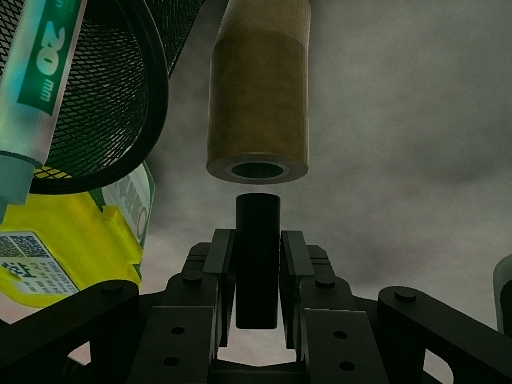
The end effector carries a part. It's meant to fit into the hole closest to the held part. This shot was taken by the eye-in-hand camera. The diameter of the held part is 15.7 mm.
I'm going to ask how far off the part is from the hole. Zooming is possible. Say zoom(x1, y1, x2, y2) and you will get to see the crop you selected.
zoom(140, 144, 380, 384)
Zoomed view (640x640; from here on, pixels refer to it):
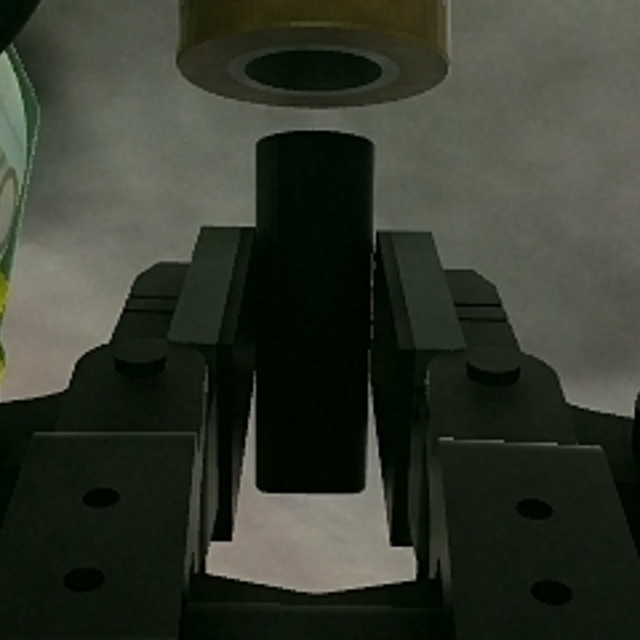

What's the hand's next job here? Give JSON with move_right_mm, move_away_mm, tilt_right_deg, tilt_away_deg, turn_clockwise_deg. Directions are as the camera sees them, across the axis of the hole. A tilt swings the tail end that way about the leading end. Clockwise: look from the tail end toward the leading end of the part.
{"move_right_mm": -0.4, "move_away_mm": -9.7, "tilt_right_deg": 0, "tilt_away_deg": 0, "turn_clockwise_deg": 0}

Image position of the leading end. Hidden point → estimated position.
[315, 145]

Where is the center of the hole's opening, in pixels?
[313, 71]

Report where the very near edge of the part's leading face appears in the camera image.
[315, 129]

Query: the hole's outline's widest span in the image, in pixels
139

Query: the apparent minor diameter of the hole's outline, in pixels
42

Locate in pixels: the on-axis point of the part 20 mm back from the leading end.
[313, 298]

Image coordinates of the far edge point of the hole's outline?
[313, 91]

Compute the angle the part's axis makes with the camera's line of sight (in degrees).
76

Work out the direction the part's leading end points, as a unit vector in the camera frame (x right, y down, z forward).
[0.02, -0.97, 0.26]

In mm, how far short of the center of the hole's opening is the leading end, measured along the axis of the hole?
7.0 mm

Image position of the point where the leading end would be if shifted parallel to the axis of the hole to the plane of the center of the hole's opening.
[316, 93]
